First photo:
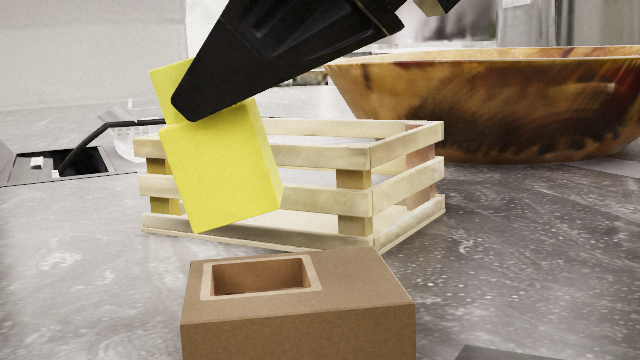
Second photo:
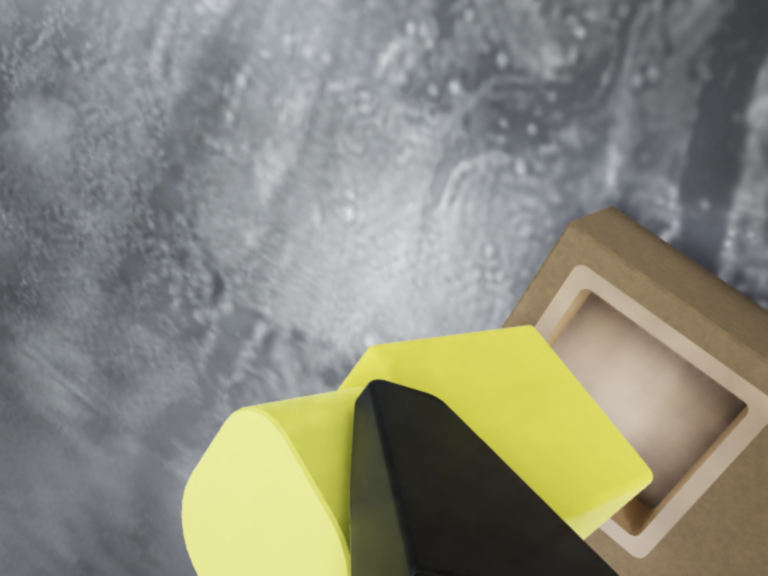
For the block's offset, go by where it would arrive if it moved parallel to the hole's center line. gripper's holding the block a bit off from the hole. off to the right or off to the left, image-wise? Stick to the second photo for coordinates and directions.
to the left
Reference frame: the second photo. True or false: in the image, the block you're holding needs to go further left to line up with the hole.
False
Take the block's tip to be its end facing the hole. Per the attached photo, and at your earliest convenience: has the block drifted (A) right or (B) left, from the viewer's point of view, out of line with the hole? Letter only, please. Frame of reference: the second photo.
B
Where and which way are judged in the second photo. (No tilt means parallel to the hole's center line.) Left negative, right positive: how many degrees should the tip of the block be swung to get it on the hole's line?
-12°
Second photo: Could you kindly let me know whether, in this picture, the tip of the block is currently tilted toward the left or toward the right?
The tip is tilted toward the right.
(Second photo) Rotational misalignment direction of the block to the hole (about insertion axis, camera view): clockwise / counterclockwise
clockwise
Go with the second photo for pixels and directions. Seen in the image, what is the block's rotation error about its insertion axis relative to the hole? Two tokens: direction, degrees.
clockwise 7
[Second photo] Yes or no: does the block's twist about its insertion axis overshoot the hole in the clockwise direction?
Yes
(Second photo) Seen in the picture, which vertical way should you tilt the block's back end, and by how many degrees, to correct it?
Down, 8°
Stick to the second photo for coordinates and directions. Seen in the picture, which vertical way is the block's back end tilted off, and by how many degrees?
Up, 8°
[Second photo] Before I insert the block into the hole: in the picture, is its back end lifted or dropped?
Lifted
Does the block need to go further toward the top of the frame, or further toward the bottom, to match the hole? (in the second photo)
Further toward the bottom
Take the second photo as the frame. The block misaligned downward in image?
No
